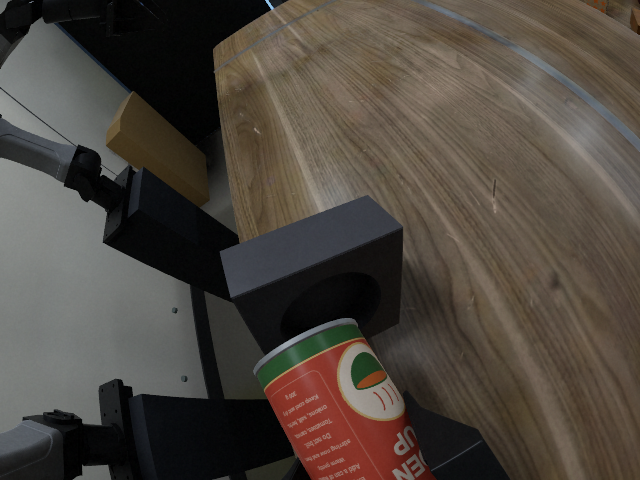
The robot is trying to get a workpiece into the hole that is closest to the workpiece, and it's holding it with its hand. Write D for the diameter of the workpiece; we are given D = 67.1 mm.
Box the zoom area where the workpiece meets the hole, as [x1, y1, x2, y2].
[190, 120, 550, 480]
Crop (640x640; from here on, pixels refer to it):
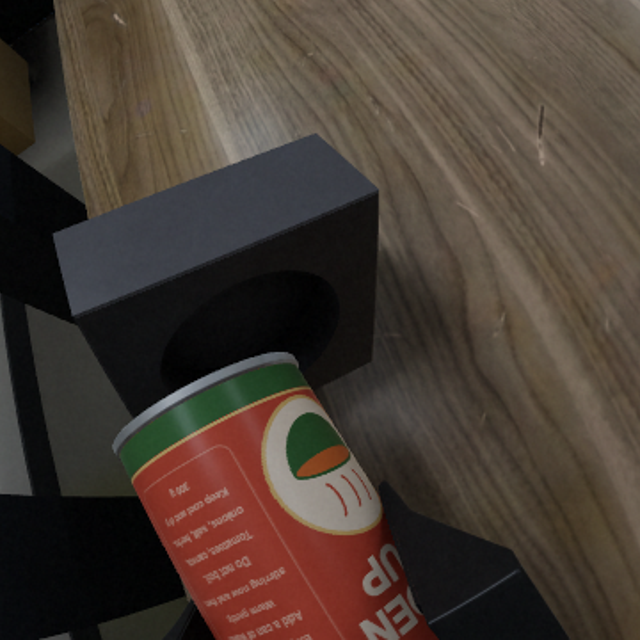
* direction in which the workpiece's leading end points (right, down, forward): [-0.47, -0.73, 0.50]
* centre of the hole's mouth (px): (254, 347)
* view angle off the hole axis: 55°
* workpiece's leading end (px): (206, 407)

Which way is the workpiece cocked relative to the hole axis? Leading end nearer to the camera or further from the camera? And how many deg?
nearer, 18°
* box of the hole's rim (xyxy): [160, 270, 339, 409]
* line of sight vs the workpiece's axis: 76°
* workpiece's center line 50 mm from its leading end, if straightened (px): (270, 537)
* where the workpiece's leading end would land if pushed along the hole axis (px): (192, 378)
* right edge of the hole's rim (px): (339, 301)

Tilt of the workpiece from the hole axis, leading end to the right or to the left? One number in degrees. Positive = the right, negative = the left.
-2

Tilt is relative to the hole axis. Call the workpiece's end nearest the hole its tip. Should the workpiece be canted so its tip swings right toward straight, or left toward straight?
Right
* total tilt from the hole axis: 18°
